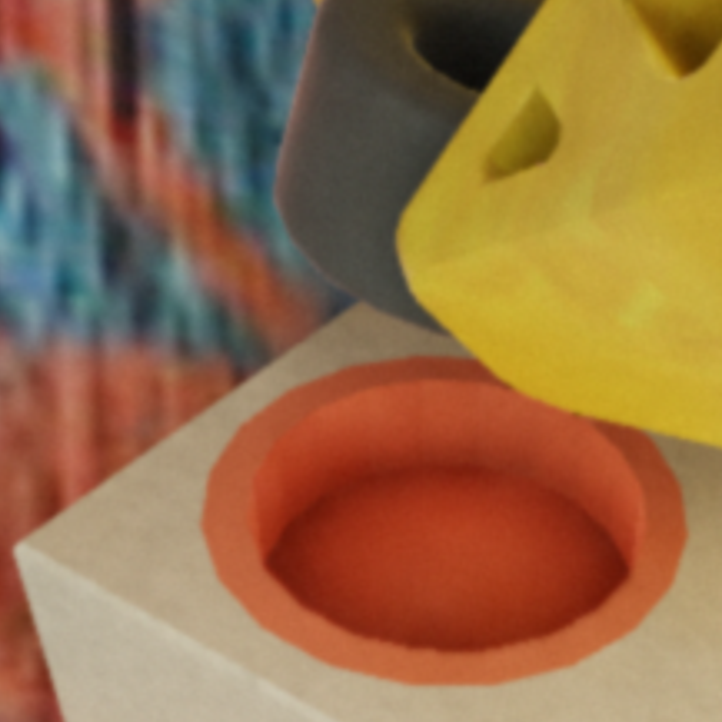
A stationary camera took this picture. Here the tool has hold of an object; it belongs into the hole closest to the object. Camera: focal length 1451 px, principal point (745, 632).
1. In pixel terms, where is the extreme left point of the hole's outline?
(247, 497)
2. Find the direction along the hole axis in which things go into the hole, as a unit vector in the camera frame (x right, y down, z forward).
[-0.16, 0.66, 0.73]
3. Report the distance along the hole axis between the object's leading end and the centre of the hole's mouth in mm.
12.3 mm
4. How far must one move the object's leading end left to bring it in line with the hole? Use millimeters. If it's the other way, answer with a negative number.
0.5
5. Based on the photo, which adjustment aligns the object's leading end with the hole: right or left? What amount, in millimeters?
0.5 mm left
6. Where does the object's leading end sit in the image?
(464, 237)
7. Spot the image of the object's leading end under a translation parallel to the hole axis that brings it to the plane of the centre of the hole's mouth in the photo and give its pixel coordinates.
(461, 379)
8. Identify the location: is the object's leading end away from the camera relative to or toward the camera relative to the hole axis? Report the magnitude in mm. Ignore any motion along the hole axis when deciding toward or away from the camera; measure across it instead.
13.6 mm away
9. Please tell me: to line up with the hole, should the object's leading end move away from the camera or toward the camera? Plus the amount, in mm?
13.6 mm toward
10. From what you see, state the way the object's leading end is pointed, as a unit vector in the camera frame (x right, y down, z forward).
[-0.33, 0.66, 0.67]
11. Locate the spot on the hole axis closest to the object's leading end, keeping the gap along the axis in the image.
(454, 361)
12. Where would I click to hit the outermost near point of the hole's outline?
(449, 652)
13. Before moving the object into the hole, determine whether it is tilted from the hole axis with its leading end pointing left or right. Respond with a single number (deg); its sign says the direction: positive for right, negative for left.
-10
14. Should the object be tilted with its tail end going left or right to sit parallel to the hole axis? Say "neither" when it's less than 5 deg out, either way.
left
